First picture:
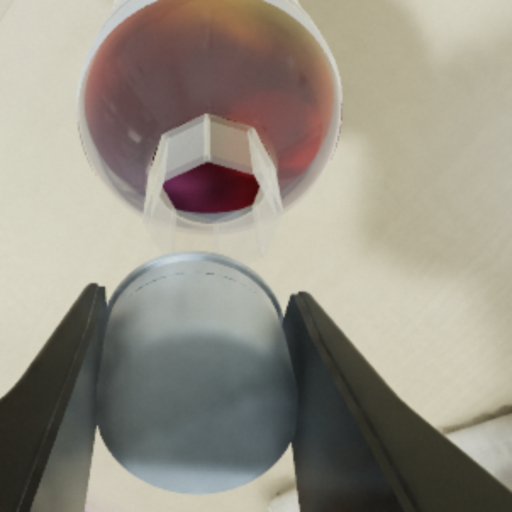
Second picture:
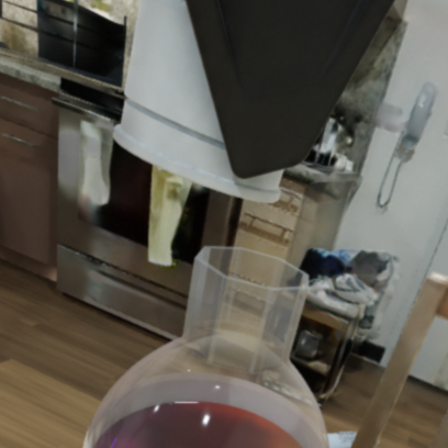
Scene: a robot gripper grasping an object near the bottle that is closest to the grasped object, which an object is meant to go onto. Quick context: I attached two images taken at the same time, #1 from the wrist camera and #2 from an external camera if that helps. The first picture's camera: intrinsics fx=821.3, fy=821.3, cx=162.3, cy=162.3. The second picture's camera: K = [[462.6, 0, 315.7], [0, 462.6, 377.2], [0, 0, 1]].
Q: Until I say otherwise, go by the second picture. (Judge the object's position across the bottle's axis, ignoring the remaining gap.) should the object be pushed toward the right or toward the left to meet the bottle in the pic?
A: toward the right
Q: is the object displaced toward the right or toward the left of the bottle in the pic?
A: toward the left
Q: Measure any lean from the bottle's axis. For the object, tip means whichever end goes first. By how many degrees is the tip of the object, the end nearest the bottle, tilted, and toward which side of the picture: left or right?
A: 5.7° to the left
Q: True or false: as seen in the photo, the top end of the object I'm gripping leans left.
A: False
